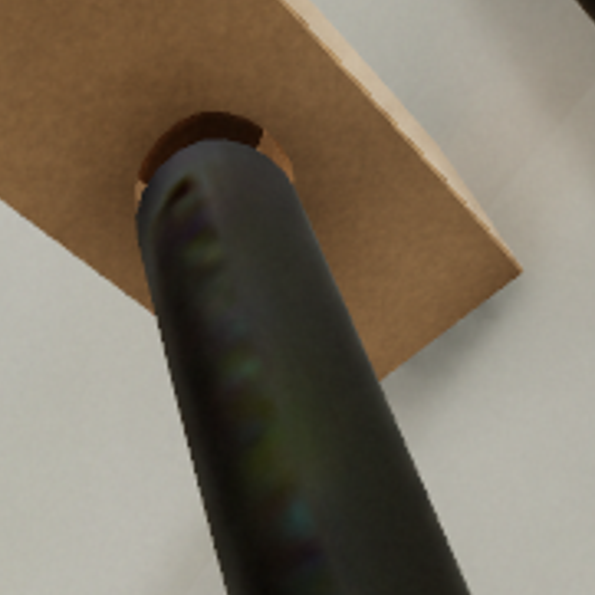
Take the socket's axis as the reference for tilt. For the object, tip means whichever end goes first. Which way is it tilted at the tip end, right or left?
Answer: right
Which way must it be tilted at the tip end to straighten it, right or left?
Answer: left
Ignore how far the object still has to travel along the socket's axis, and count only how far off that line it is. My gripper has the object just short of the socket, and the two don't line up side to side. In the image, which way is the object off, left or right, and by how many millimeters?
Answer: Left, 0.9 mm
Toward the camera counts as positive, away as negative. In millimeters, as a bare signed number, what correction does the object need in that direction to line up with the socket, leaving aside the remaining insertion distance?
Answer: -2.8
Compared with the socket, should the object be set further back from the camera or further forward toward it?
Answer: Further back
